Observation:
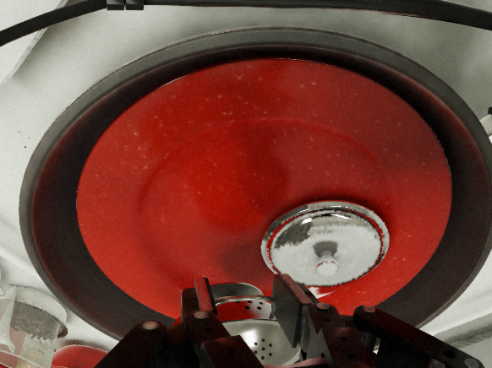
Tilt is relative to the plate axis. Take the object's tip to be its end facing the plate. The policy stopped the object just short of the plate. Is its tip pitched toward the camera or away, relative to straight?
Its tip is pitched away from the camera.

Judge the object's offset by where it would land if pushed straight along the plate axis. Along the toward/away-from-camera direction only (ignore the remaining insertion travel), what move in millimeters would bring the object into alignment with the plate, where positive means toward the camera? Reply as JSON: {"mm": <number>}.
{"mm": 27.3}

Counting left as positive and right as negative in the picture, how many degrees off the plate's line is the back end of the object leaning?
-9°

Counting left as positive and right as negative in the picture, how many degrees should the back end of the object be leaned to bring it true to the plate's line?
9°

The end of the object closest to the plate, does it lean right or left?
It leans left.

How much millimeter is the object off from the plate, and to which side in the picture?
29.7 mm to the left

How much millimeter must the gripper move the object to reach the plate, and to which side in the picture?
29.7 mm to the right
